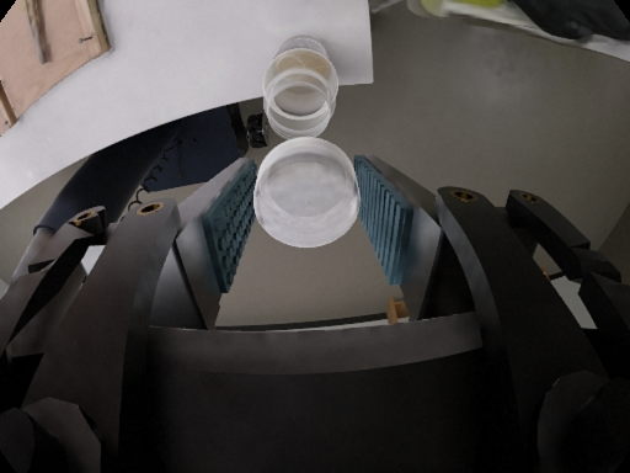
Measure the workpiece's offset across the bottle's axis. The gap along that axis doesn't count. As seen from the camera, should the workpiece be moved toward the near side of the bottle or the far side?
near
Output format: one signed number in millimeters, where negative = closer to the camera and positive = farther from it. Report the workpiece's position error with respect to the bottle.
16.0
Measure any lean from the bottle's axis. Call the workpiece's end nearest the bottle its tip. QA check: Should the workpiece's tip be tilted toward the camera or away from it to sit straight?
The tip should be tilted 12° toward the camera.
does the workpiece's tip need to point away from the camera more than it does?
no
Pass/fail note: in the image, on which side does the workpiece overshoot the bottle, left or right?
Right
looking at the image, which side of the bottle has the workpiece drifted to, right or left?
right
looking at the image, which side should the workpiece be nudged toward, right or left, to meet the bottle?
left
